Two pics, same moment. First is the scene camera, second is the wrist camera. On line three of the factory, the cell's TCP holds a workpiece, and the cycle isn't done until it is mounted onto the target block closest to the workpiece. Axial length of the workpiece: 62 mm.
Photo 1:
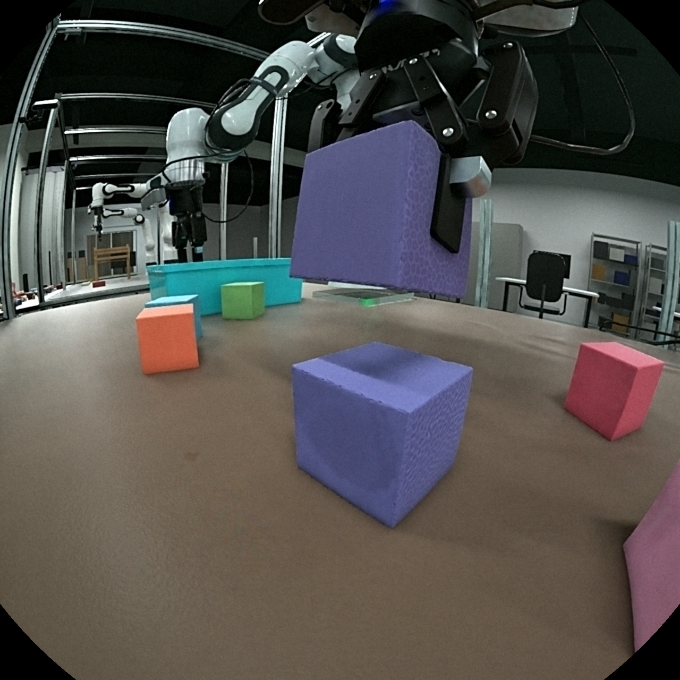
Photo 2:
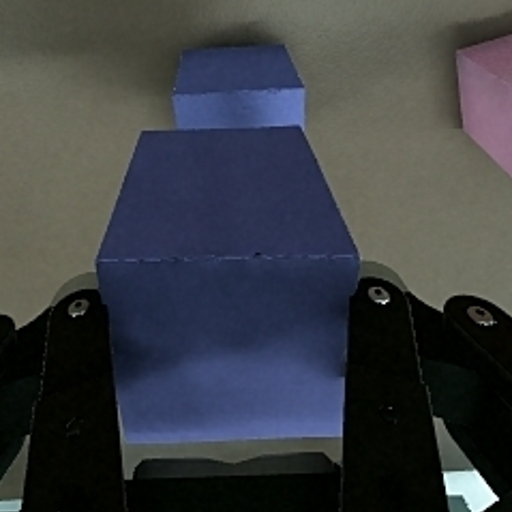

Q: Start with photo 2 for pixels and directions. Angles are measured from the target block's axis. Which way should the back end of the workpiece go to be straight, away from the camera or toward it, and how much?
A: Away from the camera, 7 degrees.

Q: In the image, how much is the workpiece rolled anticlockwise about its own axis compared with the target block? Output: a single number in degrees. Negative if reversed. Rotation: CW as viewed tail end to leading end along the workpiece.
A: -1

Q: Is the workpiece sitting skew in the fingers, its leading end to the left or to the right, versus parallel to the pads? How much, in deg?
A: Left, 1°

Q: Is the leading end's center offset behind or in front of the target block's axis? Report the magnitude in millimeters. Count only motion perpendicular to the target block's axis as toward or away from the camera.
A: In front, 4.3 mm

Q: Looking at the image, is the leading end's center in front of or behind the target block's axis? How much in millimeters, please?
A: In front, 4.3 mm

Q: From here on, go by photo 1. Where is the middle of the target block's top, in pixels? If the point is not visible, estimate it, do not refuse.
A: (386, 366)

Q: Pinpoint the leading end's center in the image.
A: (379, 287)

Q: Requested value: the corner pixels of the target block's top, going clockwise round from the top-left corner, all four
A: (289, 363), (375, 339), (474, 366), (407, 415)

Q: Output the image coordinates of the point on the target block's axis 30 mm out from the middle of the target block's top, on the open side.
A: (391, 299)

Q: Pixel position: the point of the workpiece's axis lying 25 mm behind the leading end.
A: (385, 233)

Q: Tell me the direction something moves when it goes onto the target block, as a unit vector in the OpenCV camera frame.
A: [-0.02, 0.96, 0.27]

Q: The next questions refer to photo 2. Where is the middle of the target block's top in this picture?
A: (241, 147)

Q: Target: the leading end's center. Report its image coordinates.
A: (224, 193)

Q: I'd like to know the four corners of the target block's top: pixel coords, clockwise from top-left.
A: (171, 96), (306, 87), (303, 192), (185, 200)

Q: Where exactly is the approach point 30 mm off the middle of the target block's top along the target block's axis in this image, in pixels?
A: (247, 192)

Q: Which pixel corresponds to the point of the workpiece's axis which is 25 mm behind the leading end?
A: (226, 241)

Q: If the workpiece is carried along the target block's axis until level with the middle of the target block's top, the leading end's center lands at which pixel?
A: (221, 141)

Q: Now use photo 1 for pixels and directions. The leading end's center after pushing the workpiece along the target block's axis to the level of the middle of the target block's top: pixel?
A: (375, 358)

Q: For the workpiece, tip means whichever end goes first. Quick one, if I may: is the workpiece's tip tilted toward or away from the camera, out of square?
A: Toward
